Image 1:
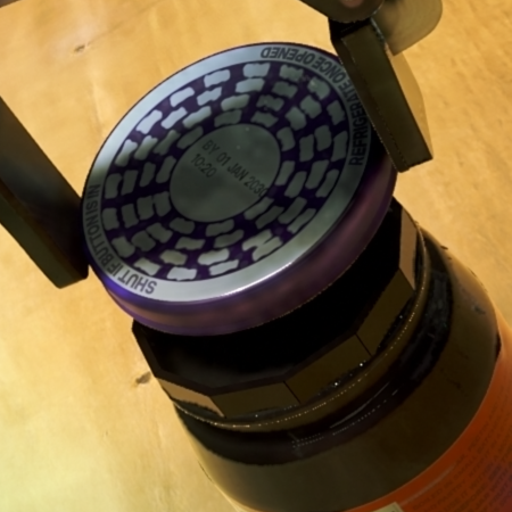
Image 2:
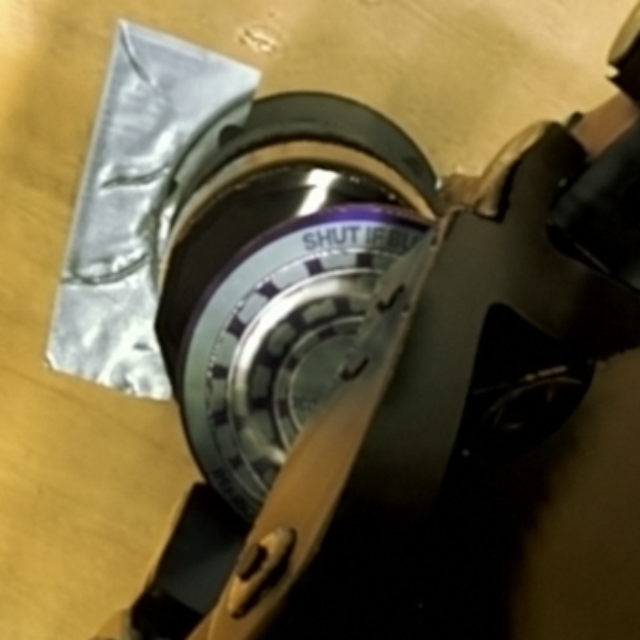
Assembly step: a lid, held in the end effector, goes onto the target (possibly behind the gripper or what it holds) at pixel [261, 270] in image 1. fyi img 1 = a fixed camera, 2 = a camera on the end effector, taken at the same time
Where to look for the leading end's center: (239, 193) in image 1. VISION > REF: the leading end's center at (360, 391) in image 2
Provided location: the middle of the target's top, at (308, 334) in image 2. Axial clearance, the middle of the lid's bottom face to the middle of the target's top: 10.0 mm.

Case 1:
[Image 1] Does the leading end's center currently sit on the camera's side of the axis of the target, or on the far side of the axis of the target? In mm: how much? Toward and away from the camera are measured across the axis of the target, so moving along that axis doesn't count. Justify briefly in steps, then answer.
Image 1: leading end at (239, 193), target at (261, 270)
Image 2: leading end at (360, 391), target at (308, 334)
Let g be the gap along the axis, d the offset away from image 1's camera, and s the offset to the right in image 1
s ≈ 5.4 mm
In image 1 it looks 15.2 mm out along the axis: 0.76 g + 0.65 d - 0.01 s = 15.2
In image 2 it looks 9.6 mm across the axis (right is positive): 0.96 d - 0.29 s = 9.6
Solving: g = 10.1 mm, d = 11.6 mm
Answer: 11.6 mm to the far side
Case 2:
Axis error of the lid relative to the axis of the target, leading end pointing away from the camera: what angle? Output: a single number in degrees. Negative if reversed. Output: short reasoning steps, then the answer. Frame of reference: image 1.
Leading end at (239, 193)
10 mm back along its center line: (218, 164)
If it were straight, that would be at (216, 160)
The difference has a component of 4.2 px towards the camera
At about 2.97 px/mm, that's 4.2 / 2.97 = 1.4 mm
Its back end leans asin(1.4 / 10) = 8° that way, so its leading end points away from the camera
Answer: +8
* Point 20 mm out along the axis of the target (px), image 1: (214, 206)
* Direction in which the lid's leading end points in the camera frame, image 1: [0.49, 0.55, 0.68]
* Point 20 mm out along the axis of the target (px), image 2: (309, 361)
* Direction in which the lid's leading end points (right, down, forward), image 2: [0.09, -0.30, 0.95]
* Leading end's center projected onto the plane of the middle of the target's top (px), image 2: (356, 376)
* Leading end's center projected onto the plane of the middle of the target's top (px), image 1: (261, 224)
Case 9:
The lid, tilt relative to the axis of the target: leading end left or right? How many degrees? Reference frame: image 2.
7° right
